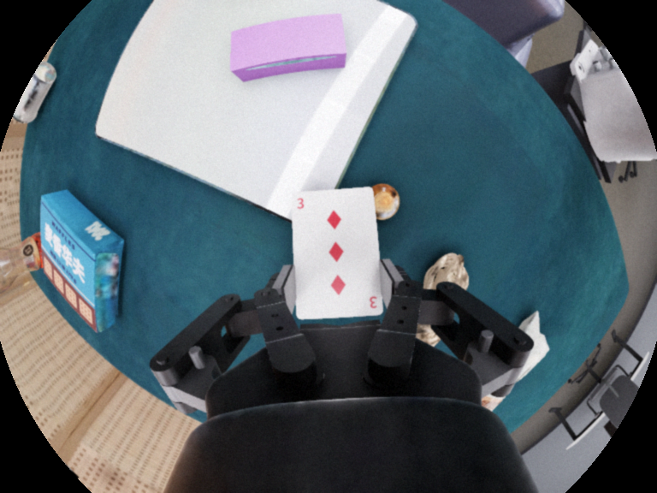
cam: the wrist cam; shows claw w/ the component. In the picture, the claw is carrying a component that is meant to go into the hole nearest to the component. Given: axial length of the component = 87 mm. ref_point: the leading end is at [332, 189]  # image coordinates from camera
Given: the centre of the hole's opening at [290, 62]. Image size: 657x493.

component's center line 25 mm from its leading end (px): [334, 223]
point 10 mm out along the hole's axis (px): [291, 73]
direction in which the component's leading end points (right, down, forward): [-0.06, -0.99, 0.14]
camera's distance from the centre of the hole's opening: 19.2 cm
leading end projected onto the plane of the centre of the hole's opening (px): [321, 57]
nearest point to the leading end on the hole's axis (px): [300, 191]
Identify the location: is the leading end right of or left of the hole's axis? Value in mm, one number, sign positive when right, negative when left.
22.3
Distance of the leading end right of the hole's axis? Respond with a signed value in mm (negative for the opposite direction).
22.3
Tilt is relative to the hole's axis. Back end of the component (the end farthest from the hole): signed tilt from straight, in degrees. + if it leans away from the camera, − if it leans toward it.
-26°
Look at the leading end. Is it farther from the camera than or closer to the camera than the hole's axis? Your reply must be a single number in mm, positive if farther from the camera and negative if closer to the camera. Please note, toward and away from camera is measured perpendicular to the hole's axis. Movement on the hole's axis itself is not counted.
-4.0
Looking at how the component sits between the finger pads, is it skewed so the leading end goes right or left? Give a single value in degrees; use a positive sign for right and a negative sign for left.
0
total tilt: 26°
